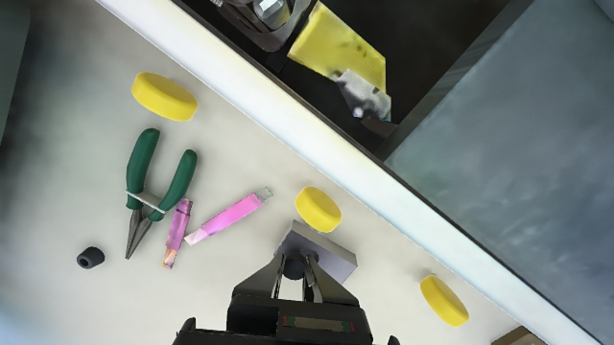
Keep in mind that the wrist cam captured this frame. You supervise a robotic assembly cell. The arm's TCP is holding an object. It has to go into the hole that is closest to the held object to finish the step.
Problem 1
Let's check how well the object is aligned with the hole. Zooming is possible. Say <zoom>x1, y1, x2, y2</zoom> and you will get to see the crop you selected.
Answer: <zoom>240, 200, 340, 300</zoom>
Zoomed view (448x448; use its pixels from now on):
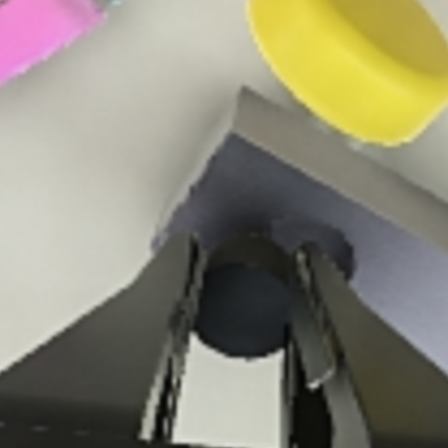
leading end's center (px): (250, 269)
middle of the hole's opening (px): (301, 261)
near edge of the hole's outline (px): (309, 216)
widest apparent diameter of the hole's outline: 107 px
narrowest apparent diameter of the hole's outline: 88 px
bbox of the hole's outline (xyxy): [248, 216, 355, 304]
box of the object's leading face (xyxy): [205, 230, 297, 307]
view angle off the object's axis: 41°
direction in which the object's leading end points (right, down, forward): [0.10, -0.30, 0.95]
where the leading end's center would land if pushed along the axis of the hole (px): (252, 260)
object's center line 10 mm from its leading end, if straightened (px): (243, 305)
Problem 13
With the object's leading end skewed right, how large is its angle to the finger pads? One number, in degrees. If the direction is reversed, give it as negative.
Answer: 6
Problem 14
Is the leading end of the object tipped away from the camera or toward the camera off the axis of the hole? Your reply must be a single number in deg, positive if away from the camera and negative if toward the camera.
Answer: 0
